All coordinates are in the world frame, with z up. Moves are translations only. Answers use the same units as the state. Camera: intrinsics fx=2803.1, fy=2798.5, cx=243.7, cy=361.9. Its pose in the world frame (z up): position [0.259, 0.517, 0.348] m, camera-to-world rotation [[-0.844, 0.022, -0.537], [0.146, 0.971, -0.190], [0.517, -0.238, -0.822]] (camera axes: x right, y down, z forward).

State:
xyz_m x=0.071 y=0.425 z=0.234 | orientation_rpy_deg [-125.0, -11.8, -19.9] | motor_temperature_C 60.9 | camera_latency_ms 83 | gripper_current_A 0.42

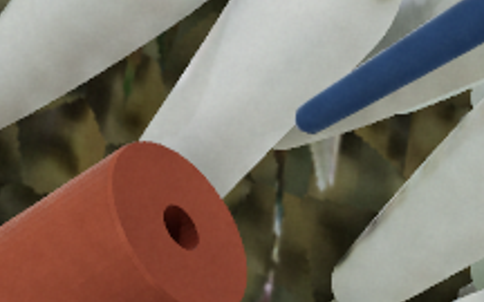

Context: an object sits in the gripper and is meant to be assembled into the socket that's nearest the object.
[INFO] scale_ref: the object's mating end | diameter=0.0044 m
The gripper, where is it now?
x=0.071 y=0.425 z=0.234

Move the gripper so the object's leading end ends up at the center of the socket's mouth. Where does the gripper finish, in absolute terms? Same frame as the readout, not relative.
x=0.076 y=0.431 z=0.217
